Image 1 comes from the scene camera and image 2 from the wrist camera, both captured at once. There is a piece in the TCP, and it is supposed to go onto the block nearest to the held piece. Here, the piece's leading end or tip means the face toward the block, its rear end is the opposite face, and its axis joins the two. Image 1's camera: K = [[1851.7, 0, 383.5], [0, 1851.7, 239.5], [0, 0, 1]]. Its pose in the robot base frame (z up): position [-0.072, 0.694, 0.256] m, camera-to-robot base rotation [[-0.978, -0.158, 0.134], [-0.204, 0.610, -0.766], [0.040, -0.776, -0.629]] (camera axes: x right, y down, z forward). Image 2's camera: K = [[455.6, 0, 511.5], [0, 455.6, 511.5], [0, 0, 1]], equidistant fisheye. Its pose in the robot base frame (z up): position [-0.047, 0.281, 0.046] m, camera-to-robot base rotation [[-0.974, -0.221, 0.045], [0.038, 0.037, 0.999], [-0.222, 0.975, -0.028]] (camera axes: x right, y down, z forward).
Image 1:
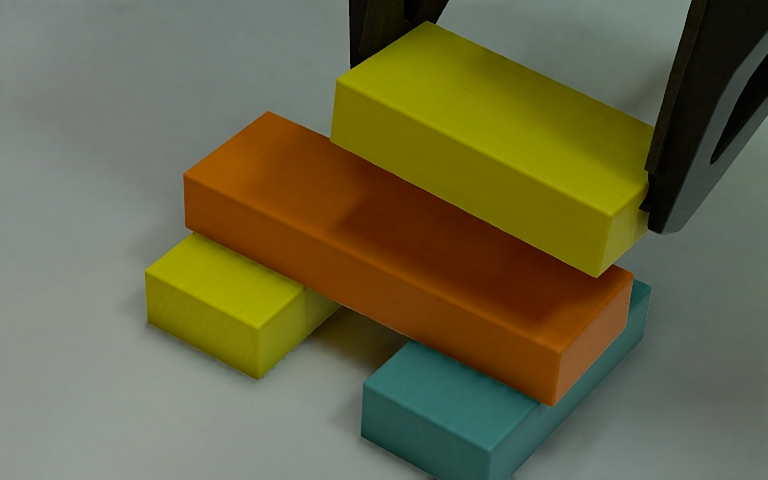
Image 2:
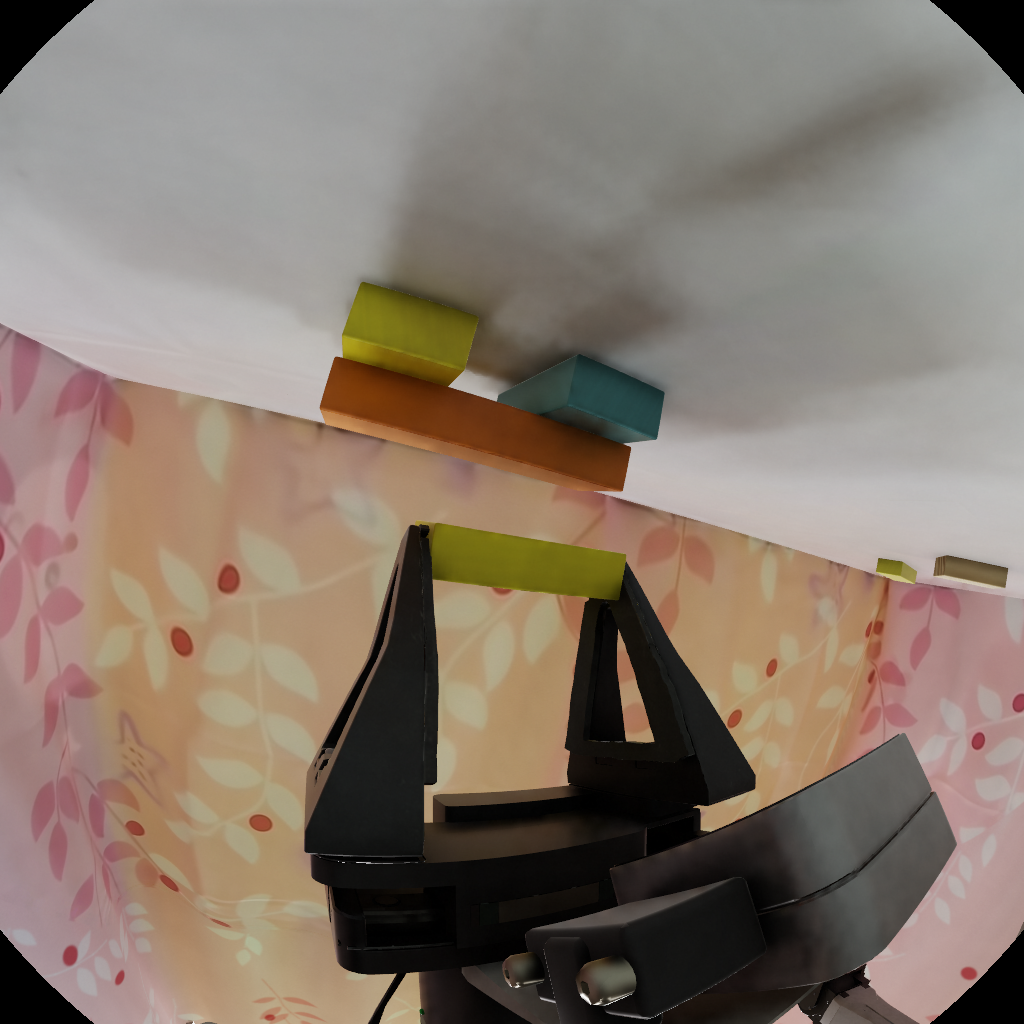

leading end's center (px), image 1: (501, 174)
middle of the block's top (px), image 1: (402, 221)
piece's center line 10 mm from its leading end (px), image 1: (509, 130)
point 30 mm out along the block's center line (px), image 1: (410, 95)
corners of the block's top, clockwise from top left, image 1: (181, 174), (269, 108), (635, 271), (558, 353)
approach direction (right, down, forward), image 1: [-0.04, 0.78, 0.63]
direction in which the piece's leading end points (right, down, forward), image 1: [-0.11, 0.78, 0.61]
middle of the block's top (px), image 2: (471, 456)
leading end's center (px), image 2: (520, 537)
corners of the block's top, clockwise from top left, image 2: (319, 409), (623, 492), (577, 491), (325, 424)
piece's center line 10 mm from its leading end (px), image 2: (514, 569)
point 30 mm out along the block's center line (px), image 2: (448, 556)
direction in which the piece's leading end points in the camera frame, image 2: [0.16, -0.99, 0.06]
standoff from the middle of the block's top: 19.9 mm
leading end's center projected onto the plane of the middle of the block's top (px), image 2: (534, 472)
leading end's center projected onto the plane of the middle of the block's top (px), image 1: (493, 256)
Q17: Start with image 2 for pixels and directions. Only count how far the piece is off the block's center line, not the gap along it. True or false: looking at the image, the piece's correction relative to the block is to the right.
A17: False
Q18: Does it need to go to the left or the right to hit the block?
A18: left
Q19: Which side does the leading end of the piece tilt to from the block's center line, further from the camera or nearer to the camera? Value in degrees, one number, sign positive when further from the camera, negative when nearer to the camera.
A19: 2
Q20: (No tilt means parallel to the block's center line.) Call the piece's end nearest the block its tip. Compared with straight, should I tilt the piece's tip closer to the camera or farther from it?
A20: Closer to the camera.
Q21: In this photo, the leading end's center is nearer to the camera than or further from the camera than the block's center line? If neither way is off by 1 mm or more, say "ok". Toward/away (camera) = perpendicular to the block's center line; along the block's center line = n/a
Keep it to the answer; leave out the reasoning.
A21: further
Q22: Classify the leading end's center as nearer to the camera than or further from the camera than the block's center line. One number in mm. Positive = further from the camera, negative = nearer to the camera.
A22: 4.5
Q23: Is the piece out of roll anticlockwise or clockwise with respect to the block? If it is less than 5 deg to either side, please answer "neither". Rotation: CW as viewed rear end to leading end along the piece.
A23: neither
